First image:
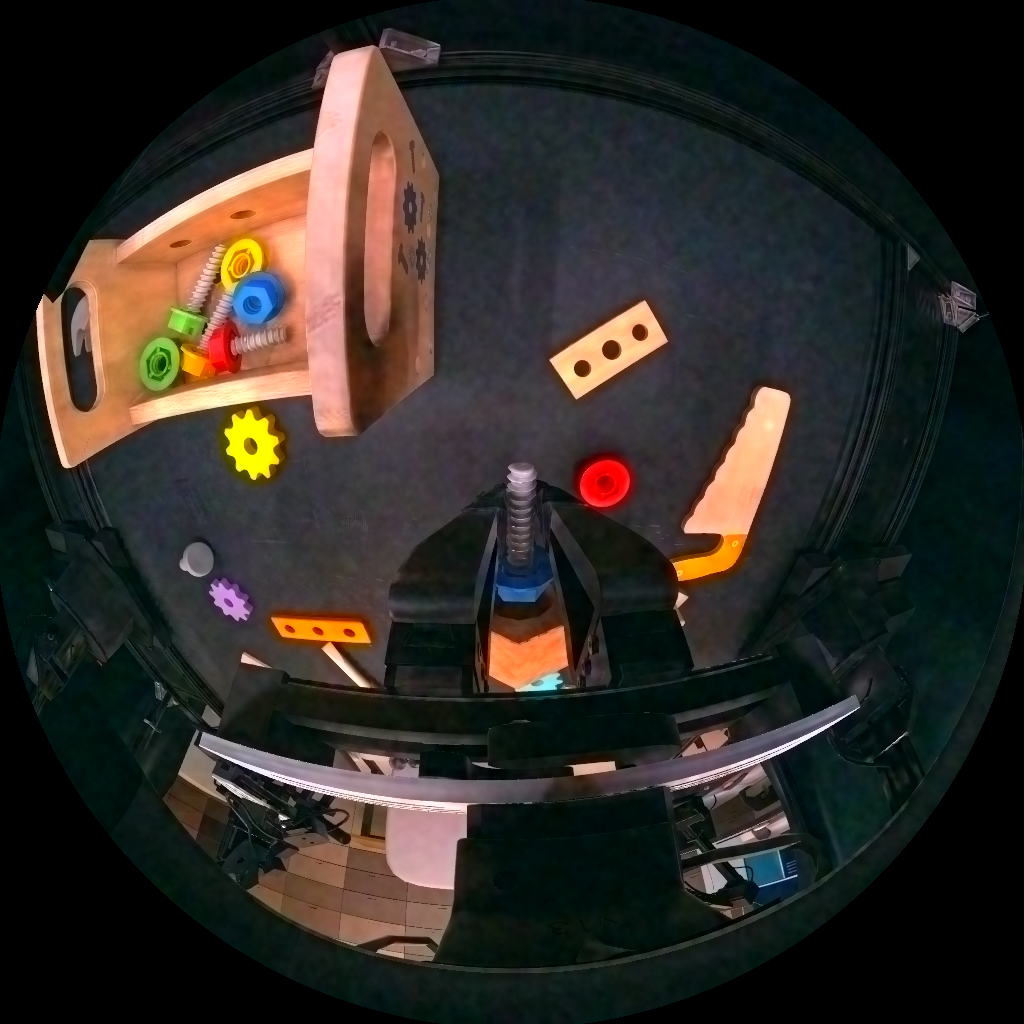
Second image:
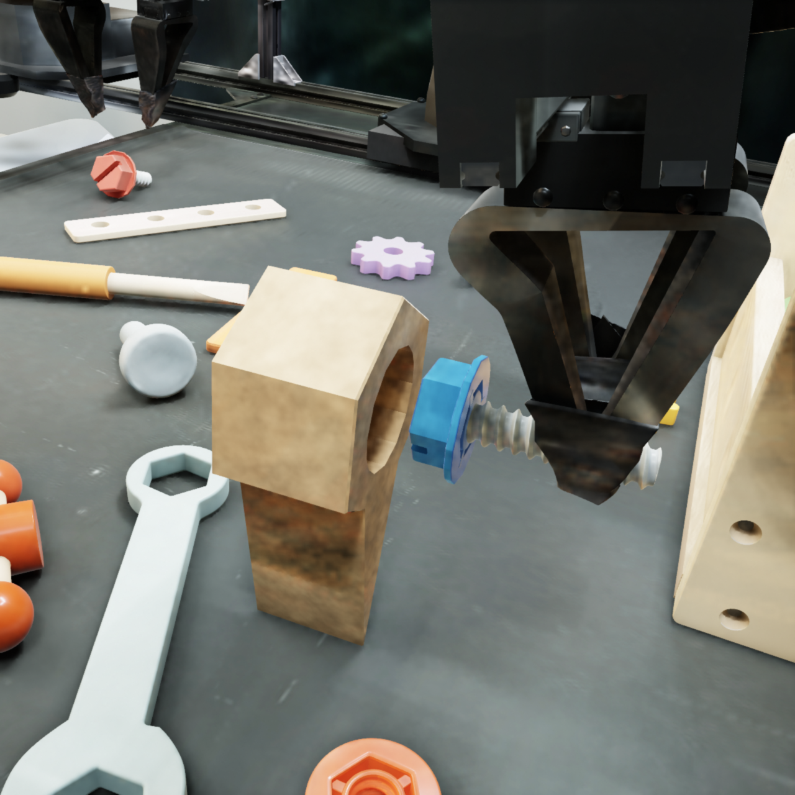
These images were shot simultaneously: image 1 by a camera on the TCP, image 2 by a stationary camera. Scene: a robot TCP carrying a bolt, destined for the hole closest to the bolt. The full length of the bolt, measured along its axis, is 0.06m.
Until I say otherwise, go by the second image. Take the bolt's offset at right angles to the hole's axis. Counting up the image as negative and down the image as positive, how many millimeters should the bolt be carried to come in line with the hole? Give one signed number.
+3 mm
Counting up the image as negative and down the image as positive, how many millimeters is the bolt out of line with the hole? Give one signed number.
-3 mm
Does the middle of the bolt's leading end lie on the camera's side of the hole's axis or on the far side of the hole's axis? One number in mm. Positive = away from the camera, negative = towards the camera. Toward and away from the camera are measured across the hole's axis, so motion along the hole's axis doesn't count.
-1
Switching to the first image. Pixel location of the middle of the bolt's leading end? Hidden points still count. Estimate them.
[519, 584]
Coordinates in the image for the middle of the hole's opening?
[519, 593]
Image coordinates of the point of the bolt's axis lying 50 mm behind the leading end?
[521, 489]
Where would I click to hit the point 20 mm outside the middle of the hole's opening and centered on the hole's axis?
[519, 562]
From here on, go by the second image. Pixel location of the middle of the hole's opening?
[391, 409]
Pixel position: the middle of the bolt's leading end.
[424, 408]
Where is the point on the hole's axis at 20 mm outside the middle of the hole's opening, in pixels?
[462, 428]
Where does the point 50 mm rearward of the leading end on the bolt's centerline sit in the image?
[615, 458]
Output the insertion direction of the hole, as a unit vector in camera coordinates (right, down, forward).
[-0.94, -0.25, 0.25]
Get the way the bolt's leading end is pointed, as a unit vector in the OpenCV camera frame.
[-0.94, -0.24, 0.26]
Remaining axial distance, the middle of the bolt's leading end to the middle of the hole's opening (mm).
9 mm
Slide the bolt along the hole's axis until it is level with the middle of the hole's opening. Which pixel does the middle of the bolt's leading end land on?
[392, 399]
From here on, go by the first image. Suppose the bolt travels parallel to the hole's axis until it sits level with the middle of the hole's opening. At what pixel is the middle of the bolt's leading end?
[519, 598]
